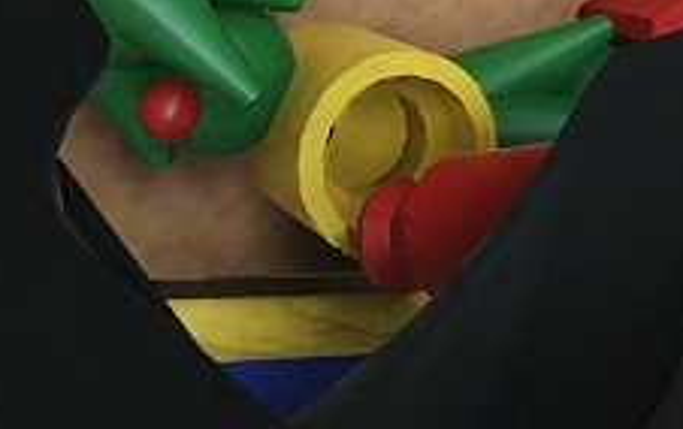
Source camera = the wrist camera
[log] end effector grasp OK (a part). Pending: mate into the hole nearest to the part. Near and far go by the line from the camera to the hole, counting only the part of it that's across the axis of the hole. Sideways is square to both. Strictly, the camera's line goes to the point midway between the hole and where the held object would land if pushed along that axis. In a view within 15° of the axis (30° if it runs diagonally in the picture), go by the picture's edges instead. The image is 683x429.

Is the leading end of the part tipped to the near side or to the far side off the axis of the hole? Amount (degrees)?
Near side, 15°
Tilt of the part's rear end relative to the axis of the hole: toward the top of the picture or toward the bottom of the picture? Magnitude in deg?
Up, 25°
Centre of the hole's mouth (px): (401, 157)
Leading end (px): (391, 237)
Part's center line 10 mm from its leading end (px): (459, 231)
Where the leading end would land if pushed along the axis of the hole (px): (375, 227)
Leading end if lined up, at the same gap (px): (417, 166)
